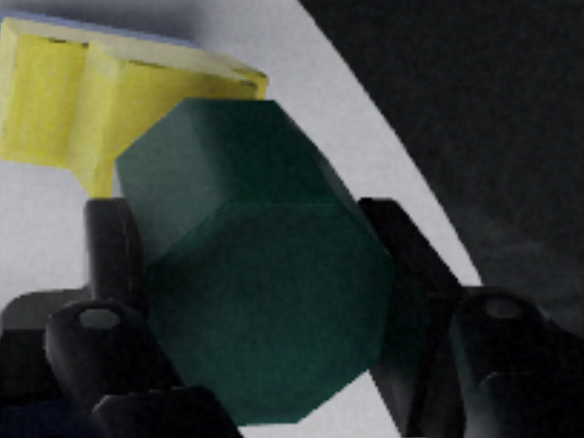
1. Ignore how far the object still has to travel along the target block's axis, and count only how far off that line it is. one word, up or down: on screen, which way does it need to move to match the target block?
up
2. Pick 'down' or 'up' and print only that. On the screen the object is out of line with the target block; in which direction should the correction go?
up
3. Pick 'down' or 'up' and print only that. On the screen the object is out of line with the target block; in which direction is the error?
down
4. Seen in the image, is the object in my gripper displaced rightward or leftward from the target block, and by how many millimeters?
Leftward, 2.5 mm
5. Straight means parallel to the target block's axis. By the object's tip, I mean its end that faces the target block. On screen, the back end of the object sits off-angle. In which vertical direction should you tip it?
Up
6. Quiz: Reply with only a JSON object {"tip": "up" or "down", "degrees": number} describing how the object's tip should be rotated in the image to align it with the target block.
{"tip": "down", "degrees": 8}
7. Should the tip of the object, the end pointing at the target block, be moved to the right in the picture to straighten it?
No
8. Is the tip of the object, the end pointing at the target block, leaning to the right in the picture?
Yes
